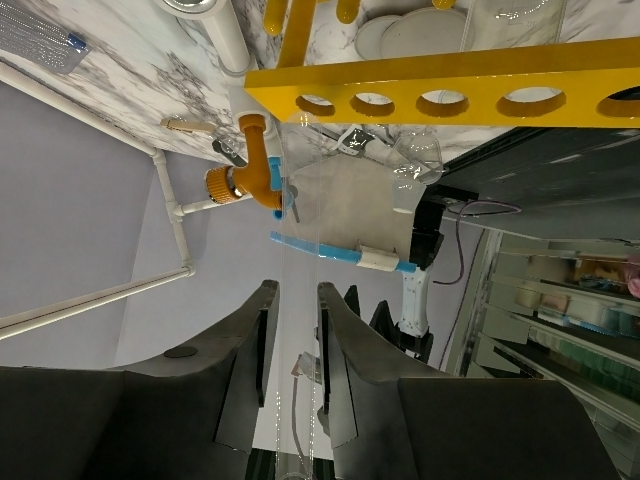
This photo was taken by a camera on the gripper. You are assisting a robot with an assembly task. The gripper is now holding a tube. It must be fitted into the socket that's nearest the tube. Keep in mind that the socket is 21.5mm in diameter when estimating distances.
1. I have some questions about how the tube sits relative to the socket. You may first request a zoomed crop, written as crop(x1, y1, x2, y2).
crop(210, 30, 430, 250)
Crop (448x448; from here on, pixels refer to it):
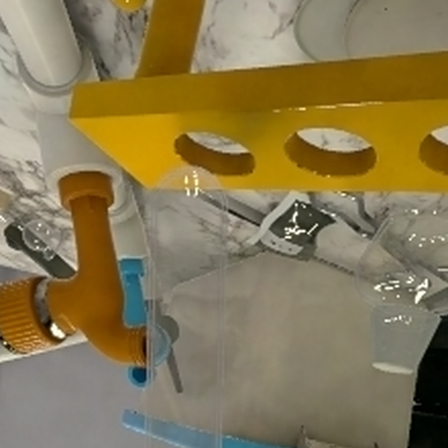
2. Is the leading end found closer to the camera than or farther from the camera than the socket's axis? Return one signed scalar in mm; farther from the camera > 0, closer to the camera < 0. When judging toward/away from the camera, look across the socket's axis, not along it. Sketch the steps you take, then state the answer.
Leading end at (190, 169), socket at (214, 156)
Gap along the axis ≈ 7.7 mm
Pushed straight in, it lands at (197, 139)
Its miss has a component of 11.4 px closer to the camera
Scale that way ≈ 1.82 px/mm
Offset = 11.4 / 1.82 = 6.3 mm
So: -6.3
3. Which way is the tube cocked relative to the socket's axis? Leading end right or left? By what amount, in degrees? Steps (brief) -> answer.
Leading end at (190, 169)
50 mm back along its center line: (185, 366)
If it were straight, that would be at (148, 361)
The difference has a component of 37.2 px right
At about 3.95 px/mm, that's 37.2 / 3.95 = 9.4 mm
Its tail end leans asin(9.4 / 50) = 11° that way, so its leading end points left
So: 11° left
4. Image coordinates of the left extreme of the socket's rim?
(173, 144)
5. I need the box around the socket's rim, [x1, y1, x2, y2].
[173, 133, 254, 176]
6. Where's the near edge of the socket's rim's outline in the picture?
(219, 136)
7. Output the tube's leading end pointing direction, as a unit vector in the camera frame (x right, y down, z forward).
[0.03, -1.00, -0.03]
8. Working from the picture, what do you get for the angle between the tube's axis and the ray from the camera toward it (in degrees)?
67
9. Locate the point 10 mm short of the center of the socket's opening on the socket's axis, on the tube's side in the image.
(206, 193)
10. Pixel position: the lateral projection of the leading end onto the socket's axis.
(208, 184)
